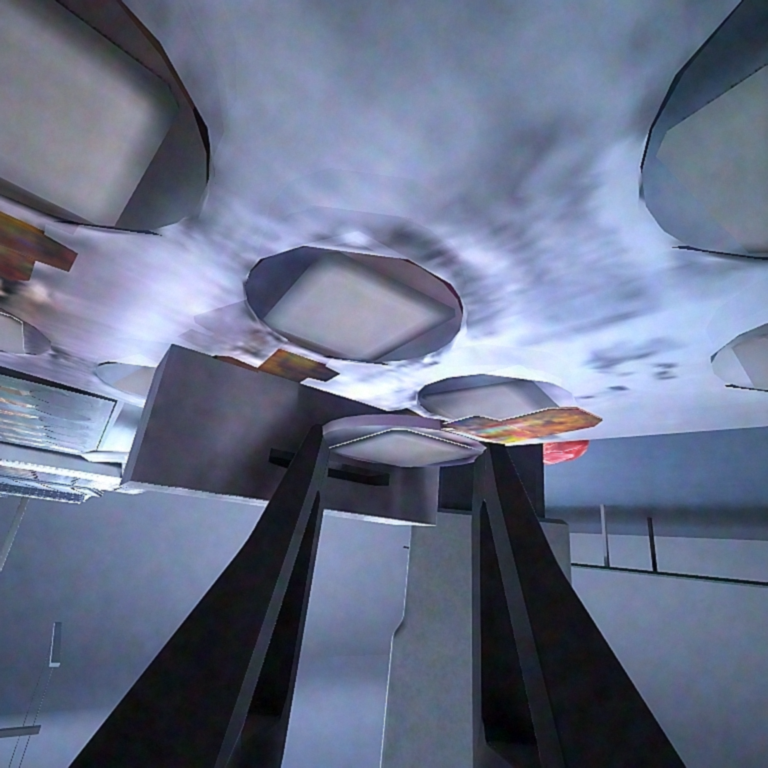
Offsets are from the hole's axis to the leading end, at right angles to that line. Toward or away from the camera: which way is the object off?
Away from the camera

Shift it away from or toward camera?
Toward

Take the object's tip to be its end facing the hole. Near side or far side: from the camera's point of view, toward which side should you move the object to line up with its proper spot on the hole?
Near side

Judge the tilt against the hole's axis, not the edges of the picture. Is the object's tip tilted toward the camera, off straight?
No.

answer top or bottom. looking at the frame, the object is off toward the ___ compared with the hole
top

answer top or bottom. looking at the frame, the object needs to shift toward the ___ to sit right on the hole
bottom

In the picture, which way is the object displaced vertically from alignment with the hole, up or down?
Up
